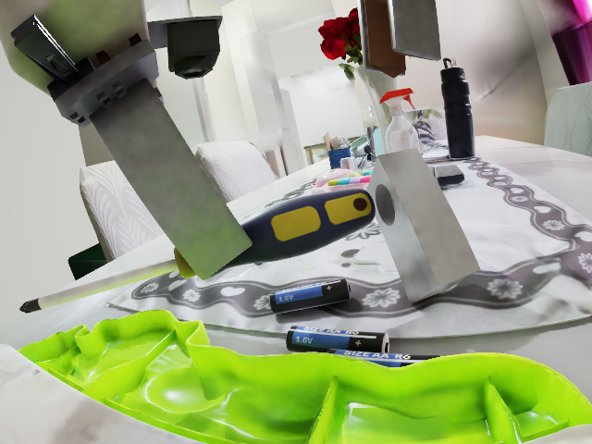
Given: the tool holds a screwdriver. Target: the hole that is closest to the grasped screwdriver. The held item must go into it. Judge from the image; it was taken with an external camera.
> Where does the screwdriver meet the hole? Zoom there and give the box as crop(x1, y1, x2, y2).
crop(240, 100, 440, 300)
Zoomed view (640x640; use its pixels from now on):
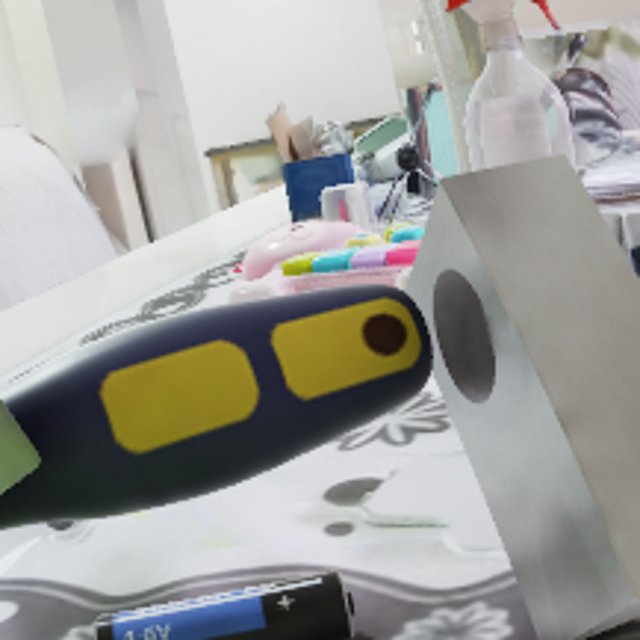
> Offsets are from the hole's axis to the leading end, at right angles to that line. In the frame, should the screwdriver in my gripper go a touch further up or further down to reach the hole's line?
down
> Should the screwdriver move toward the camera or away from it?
toward
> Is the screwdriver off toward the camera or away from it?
away
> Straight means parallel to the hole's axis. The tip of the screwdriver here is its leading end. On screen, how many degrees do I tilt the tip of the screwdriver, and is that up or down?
2°, down
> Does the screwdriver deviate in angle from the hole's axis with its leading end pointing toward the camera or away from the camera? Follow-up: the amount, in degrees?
away, 13°
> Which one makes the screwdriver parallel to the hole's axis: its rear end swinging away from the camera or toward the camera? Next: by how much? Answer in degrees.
away, 13°
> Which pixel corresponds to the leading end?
[405, 337]
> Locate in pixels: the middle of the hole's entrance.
[462, 336]
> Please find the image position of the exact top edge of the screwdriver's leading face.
[390, 285]
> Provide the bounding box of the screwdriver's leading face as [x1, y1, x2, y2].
[374, 284, 439, 390]
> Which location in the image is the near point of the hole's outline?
[490, 329]
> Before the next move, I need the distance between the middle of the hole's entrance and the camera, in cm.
16.7 cm
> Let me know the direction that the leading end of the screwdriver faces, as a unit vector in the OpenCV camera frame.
[0.91, -0.27, 0.32]
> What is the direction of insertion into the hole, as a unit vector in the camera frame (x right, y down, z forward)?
[0.96, -0.25, 0.09]
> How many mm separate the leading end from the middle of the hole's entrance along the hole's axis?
9.0 mm
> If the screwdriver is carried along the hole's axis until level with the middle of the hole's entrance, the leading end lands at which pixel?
[449, 326]
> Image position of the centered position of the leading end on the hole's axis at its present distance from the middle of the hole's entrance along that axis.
[417, 348]
